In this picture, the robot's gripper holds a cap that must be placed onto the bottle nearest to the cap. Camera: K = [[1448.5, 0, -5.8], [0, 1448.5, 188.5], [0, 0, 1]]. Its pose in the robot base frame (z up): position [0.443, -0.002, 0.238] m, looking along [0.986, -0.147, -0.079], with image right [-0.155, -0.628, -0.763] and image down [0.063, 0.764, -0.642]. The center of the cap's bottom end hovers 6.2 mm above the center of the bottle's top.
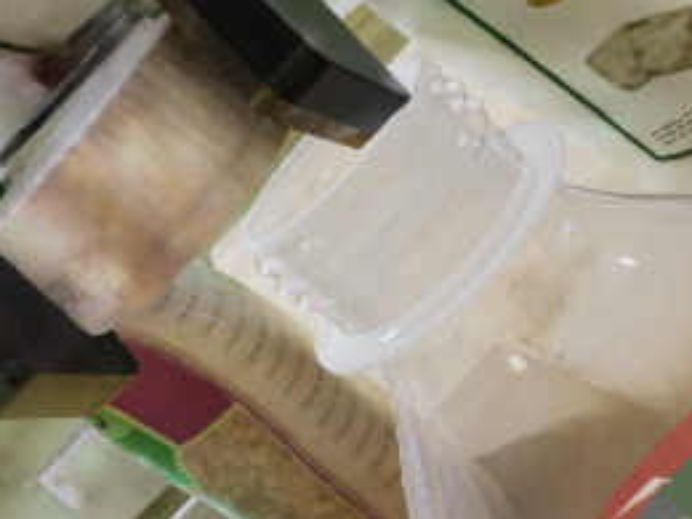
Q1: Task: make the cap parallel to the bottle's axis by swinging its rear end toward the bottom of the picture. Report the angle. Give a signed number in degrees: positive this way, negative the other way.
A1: 0
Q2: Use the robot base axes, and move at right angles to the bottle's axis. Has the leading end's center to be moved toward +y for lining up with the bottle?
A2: no
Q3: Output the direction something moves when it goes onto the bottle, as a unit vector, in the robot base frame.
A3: [0.00, 0.00, -1.00]
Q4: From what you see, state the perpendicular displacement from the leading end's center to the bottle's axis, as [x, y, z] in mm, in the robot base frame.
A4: [-1.3, -13.2, 0.0]
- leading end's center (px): (192, 215)
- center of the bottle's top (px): (326, 151)
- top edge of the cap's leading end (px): (297, 95)
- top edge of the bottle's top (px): (414, 53)
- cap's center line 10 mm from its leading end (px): (114, 149)
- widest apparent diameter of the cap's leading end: 317 px
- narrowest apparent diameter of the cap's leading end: 59 px
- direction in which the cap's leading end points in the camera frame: [0.76, 0.64, 0.07]
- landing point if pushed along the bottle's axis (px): (240, 256)
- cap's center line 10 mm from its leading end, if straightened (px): (114, 149)
